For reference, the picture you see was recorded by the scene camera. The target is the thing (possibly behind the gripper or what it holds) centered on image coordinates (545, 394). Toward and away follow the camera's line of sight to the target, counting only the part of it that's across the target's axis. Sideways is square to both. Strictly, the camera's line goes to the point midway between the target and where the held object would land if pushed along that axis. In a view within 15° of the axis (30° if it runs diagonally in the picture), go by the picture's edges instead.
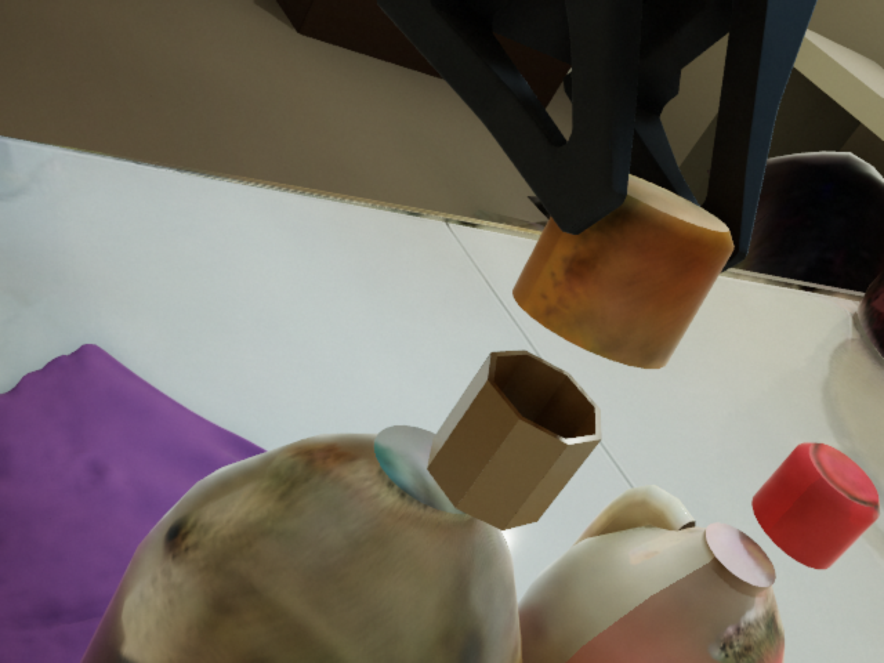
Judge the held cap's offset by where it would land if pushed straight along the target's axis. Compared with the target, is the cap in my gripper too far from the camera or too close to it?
It's too far from the camera.
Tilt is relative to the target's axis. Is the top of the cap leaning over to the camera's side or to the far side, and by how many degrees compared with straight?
To the far side, 8 degrees.
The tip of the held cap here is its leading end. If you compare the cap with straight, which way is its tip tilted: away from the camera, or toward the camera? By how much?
Toward the camera, 8 degrees
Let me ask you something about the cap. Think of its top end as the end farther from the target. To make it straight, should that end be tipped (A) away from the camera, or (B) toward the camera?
B
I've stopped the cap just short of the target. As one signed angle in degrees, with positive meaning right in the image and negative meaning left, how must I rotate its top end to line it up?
9°
